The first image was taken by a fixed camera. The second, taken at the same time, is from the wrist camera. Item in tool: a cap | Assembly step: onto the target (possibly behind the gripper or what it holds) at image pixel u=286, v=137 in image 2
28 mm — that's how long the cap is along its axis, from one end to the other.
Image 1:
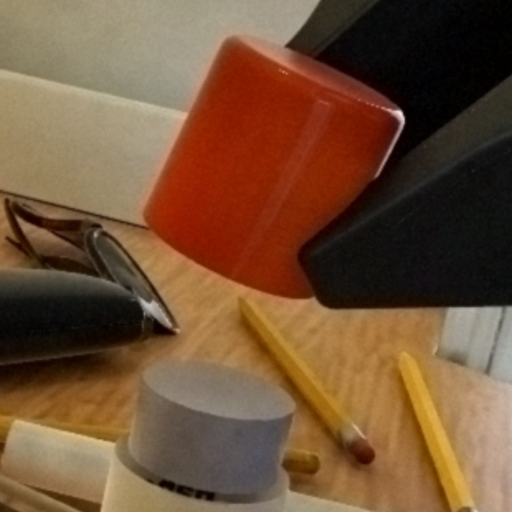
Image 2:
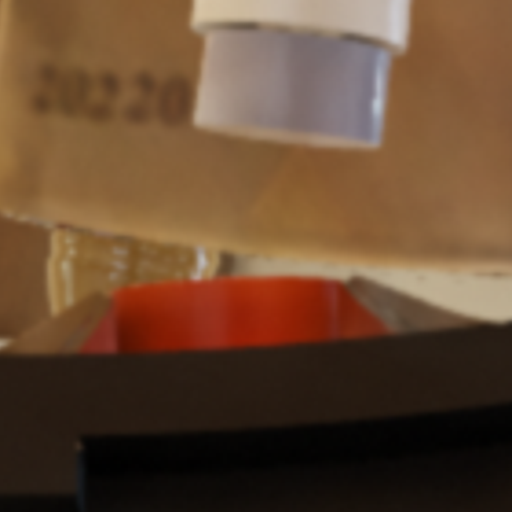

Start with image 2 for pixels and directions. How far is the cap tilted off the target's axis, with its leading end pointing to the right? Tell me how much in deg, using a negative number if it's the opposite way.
-10
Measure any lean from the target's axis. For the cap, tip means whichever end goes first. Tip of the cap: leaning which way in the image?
Left
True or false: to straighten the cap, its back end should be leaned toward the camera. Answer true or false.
false
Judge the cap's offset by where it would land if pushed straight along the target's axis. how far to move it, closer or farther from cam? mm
farther, 0.7 mm
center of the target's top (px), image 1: x=218, y=388
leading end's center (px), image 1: x=229, y=252
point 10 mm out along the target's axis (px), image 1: x=233, y=321
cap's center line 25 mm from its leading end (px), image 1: x=308, y=87
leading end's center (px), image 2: x=226, y=289
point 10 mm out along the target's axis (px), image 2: x=275, y=221
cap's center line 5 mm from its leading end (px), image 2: x=228, y=332
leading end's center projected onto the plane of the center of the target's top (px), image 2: x=249, y=132
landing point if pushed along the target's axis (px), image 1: x=202, y=376
